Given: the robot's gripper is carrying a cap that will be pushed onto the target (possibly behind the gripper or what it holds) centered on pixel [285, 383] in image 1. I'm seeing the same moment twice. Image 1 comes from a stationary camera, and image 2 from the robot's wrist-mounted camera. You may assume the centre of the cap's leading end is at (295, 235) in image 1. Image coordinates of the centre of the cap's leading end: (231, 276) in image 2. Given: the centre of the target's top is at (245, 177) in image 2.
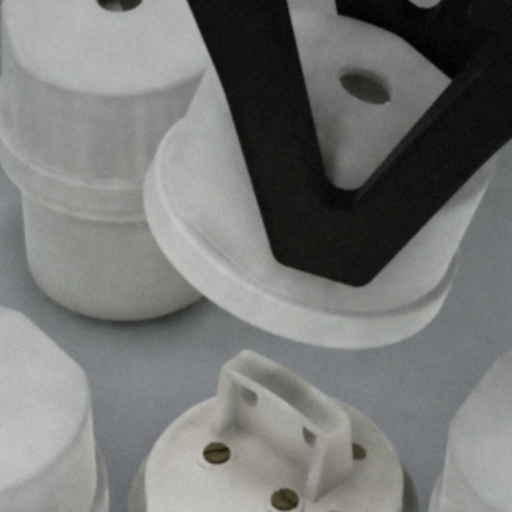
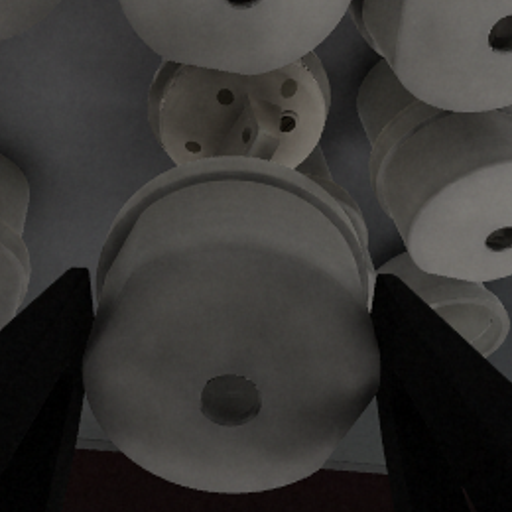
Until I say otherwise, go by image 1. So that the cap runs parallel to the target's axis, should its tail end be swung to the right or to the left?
Left

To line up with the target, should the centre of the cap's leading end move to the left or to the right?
Left

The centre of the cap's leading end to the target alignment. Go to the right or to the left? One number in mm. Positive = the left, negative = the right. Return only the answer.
1.0

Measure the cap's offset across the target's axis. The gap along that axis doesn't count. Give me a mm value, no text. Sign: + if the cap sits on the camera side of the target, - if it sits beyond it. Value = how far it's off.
-5.9

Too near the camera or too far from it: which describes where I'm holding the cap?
Too far from it.

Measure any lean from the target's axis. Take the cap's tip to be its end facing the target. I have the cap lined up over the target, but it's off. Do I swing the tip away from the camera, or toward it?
Away from the camera.

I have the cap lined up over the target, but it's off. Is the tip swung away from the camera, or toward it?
Toward the camera.
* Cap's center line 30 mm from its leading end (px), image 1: (364, 90)
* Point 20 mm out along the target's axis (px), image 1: (287, 292)
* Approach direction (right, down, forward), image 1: [0.04, 0.70, 0.71]
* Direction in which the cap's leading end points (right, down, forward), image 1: [-0.29, 0.68, 0.67]
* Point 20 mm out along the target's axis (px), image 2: (257, 245)
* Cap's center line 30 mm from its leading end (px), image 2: (230, 394)
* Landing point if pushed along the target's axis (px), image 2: (219, 180)
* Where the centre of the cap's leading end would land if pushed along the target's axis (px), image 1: (292, 357)

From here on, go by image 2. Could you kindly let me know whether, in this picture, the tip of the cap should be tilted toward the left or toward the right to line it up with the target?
The tip should be tilted toward the left.

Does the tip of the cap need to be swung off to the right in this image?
No.
